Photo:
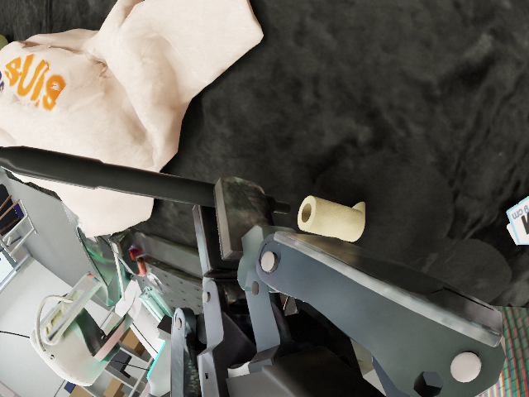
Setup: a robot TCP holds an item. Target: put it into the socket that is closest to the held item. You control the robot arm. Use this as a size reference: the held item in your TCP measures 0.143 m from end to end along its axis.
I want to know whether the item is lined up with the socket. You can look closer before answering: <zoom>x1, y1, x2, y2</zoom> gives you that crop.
<zoom>250, 150, 350, 250</zoom>
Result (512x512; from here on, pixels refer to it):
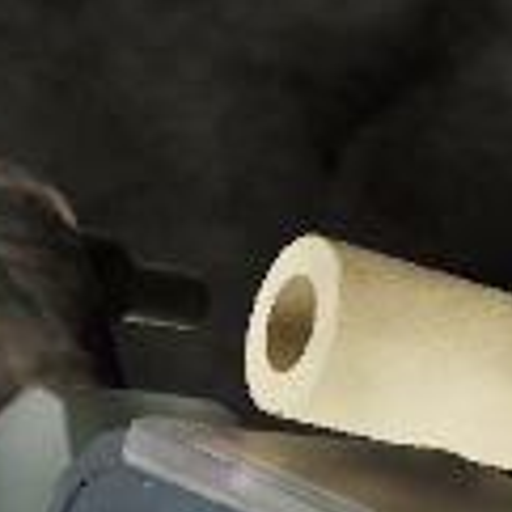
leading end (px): (189, 300)
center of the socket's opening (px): (289, 323)
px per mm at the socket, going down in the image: 9.3
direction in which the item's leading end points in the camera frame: [0.76, 0.15, 0.63]
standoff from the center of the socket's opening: 12 mm
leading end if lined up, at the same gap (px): (188, 296)
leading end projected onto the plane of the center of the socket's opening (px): (290, 327)

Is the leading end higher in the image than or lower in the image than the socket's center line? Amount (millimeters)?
0 mm

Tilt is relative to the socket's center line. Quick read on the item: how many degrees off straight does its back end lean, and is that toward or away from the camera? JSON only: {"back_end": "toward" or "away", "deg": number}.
{"back_end": "toward", "deg": 22.1}

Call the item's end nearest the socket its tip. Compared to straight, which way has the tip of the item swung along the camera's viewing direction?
Away from the camera
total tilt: 22.4°
